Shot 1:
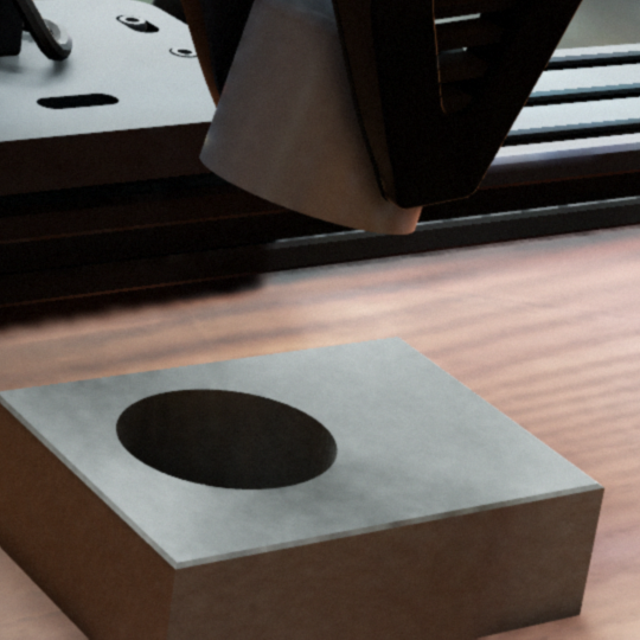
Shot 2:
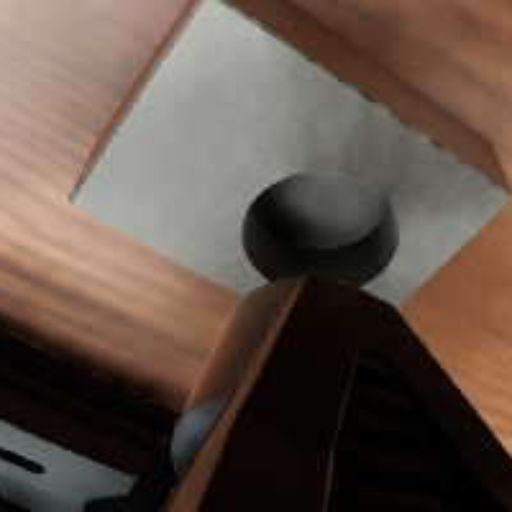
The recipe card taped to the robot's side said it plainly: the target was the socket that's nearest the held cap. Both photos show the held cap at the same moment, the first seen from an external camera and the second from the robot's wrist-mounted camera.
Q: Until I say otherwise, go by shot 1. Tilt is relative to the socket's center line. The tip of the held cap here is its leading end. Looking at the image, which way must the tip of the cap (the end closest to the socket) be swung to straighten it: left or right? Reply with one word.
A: right
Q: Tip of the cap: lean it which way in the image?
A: Right
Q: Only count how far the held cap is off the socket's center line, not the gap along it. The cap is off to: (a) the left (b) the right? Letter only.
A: b
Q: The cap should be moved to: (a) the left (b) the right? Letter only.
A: a
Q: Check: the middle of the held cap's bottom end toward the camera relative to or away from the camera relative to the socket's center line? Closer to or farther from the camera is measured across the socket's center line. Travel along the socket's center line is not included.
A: Toward
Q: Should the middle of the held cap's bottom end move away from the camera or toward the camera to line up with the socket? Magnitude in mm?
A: 2 mm away
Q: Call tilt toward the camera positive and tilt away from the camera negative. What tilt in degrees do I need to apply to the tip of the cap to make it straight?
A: -9°
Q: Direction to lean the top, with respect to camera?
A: Toward the camera.
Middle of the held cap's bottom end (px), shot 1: x=308, y=191
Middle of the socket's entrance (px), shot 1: x=227, y=437
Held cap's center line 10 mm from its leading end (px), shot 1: x=330, y=125
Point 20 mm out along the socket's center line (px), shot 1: x=243, y=314
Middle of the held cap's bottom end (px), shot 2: x=320, y=361
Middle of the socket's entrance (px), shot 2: x=320, y=237
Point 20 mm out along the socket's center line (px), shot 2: x=322, y=303
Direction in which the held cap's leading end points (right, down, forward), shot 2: [0.20, -0.41, 0.89]
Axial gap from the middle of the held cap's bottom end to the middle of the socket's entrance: 41 mm
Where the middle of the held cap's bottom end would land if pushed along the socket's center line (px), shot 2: x=317, y=210
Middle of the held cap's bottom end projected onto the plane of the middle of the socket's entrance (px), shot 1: x=271, y=448
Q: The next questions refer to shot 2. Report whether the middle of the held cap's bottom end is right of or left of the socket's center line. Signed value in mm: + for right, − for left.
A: -1
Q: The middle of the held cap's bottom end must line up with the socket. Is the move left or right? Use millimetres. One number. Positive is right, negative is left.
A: +1
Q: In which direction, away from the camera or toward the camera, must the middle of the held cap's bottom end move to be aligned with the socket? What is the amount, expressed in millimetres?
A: 7 mm away
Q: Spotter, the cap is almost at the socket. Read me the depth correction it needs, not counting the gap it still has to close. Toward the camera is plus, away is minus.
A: -7 mm
